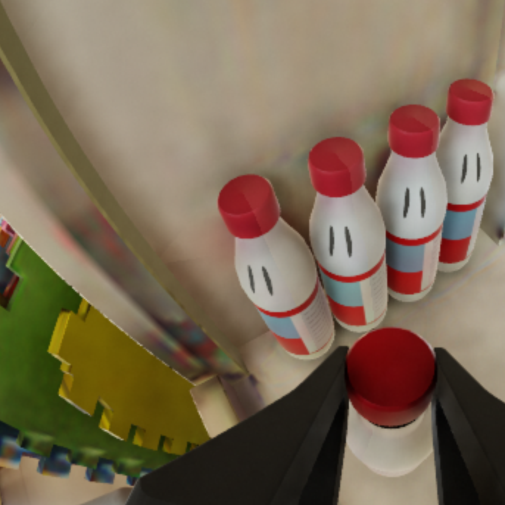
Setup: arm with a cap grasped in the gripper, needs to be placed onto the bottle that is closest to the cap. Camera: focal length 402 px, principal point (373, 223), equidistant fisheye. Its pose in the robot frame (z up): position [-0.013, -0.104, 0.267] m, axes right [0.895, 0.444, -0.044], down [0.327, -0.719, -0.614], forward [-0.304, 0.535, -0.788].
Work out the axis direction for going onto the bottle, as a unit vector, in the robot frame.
[0.00, 0.00, -1.00]

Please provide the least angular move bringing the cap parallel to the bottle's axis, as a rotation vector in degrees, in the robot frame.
[5, 1, 0]

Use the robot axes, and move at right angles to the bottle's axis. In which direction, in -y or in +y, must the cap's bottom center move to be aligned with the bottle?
-y

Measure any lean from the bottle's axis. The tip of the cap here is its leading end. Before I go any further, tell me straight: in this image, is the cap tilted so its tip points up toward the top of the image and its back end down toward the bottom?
No

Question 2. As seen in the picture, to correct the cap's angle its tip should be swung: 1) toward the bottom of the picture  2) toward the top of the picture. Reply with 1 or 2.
2

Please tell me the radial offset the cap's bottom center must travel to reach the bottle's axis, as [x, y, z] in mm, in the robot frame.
[1.2, -1.7, 0.0]

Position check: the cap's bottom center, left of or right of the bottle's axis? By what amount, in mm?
0 mm

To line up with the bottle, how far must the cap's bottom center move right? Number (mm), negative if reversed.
0

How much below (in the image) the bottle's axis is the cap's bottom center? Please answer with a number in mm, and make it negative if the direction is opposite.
-2

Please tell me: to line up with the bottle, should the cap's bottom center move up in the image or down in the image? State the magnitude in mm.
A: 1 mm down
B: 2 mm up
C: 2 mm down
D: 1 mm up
C

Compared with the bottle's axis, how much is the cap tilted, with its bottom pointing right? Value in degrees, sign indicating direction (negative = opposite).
-1
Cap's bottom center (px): (390, 384)
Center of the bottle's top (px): (391, 393)
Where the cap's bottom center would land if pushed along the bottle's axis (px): (390, 386)
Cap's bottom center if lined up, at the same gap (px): (391, 391)
